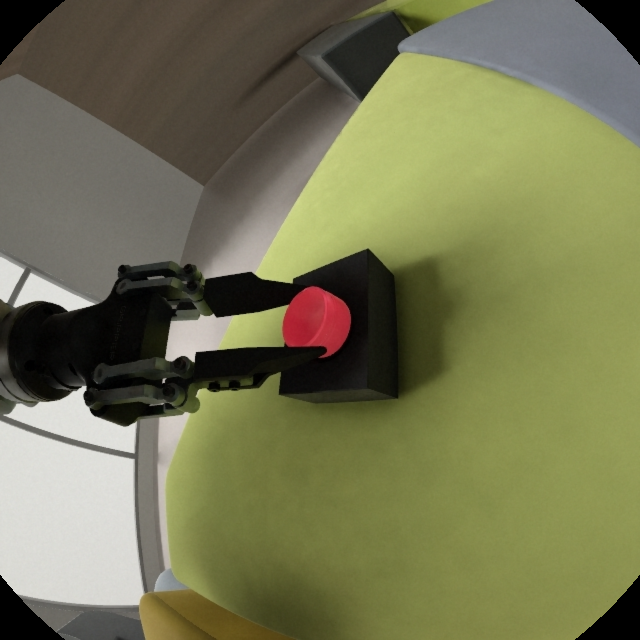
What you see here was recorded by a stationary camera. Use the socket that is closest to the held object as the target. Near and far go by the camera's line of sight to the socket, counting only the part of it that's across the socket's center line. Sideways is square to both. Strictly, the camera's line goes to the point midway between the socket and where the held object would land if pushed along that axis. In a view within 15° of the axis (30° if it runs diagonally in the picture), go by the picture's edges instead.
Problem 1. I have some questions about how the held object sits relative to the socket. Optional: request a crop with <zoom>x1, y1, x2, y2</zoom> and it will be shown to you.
<zoom>260, 290, 400, 430</zoom>
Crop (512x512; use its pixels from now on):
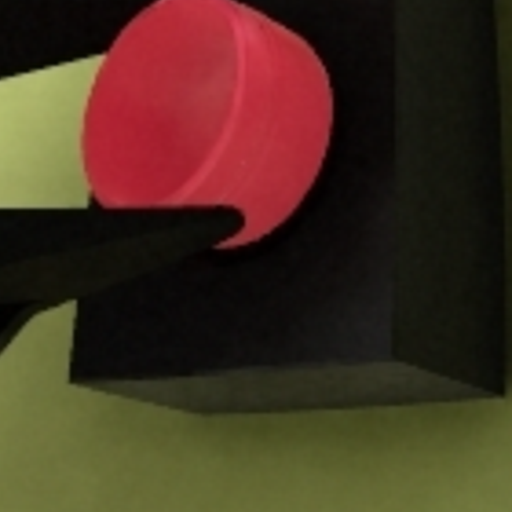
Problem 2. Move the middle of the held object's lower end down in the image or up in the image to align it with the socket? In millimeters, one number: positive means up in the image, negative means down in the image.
-1.6
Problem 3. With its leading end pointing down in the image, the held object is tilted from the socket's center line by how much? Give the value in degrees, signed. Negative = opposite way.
-4
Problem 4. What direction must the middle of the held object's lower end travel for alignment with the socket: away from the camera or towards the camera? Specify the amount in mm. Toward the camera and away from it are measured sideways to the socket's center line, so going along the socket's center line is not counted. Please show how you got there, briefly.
Leading end at (251, 140), socket at (240, 147)
Gap along the axis ≈ 1.4 mm
Pushed straight in, it lands at (257, 144)
Its miss has a component of 13.9 px towards the camera
Scale that way ≈ 5.04 px/mm
Offset = 13.9 / 5.04 = 2.8 mm
=> 2.8 mm away
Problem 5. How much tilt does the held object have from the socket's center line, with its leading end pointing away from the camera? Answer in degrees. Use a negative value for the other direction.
-3
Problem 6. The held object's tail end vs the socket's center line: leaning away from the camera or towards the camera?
Away
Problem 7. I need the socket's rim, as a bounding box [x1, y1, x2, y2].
[149, 34, 343, 266]
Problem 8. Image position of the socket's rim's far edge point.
(169, 107)
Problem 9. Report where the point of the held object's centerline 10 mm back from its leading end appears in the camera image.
(201, 118)
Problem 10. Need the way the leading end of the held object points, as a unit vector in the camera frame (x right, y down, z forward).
[0.70, 0.32, 0.64]
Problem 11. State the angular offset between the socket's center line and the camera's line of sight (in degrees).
45
